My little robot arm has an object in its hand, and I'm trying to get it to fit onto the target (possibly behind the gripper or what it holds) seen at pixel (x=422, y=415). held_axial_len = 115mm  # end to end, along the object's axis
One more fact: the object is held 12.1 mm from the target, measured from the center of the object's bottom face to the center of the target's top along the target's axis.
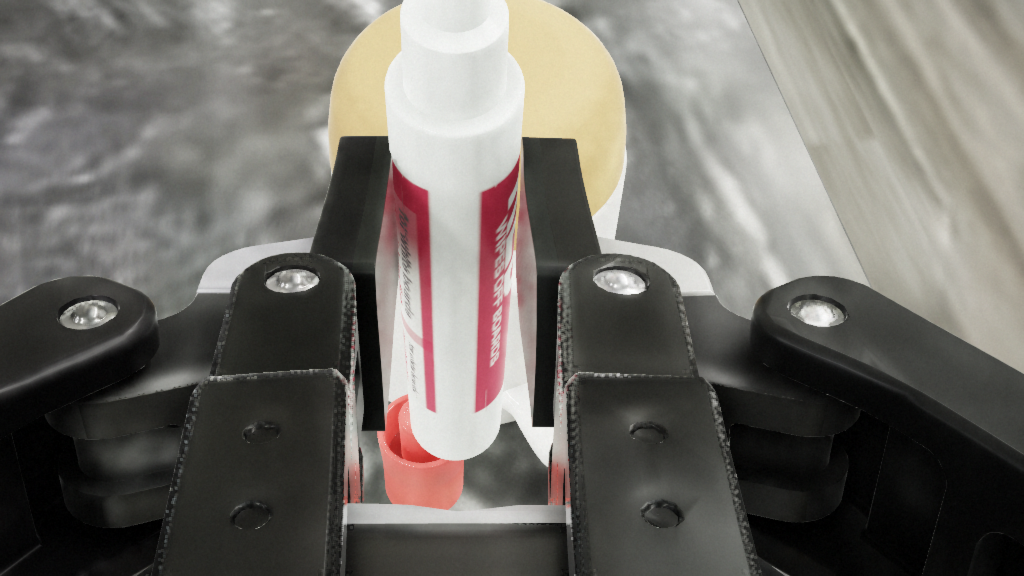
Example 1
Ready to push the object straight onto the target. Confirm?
Not yet. Swing the object's top 7° away from the camera, pivoting on its leading end. Shift the object 6.5 mm left and 9.4 mm away from the camera. Then guide it straight on.
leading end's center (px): (455, 420)
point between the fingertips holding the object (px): (455, 204)
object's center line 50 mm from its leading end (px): (455, 275)
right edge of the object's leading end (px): (500, 419)
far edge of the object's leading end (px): (454, 380)
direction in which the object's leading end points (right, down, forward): [-0.04, 0.54, 0.84]
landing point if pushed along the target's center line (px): (455, 454)
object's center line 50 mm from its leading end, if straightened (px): (457, 242)
